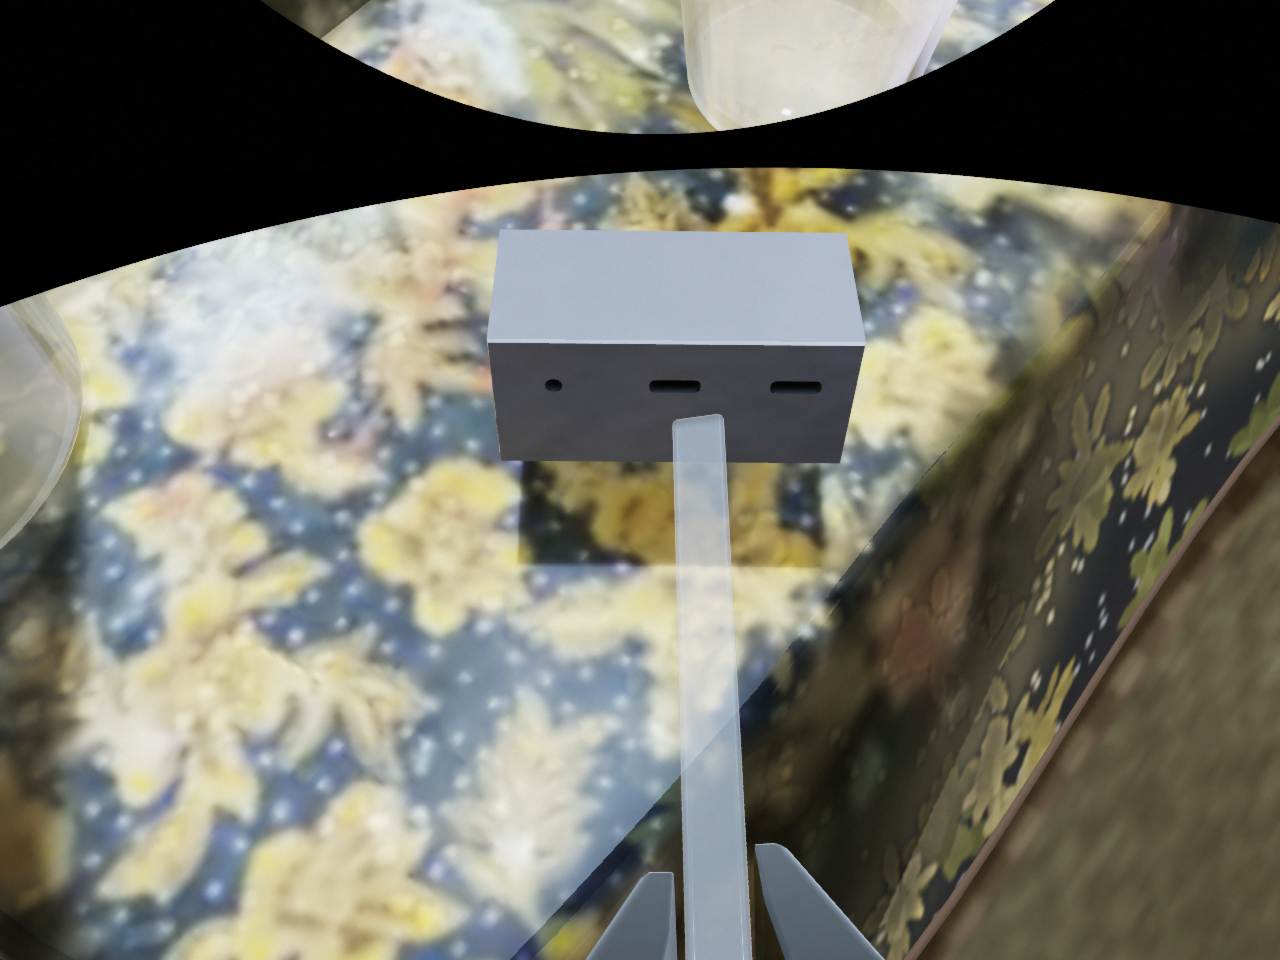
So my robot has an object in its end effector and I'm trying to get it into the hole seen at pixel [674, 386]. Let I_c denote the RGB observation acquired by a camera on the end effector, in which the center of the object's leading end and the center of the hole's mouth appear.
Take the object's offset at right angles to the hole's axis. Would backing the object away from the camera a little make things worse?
No
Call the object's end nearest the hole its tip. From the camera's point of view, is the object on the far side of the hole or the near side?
The near side
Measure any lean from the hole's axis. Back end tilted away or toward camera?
away
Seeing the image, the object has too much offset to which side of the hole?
The right
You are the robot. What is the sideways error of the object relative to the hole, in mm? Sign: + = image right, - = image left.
+3.1 mm
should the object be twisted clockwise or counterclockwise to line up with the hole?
clockwise
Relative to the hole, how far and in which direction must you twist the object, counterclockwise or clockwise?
Twist it 13.8° clockwise.
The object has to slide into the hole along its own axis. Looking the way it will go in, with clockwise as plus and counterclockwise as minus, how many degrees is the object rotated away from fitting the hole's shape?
-13.8°
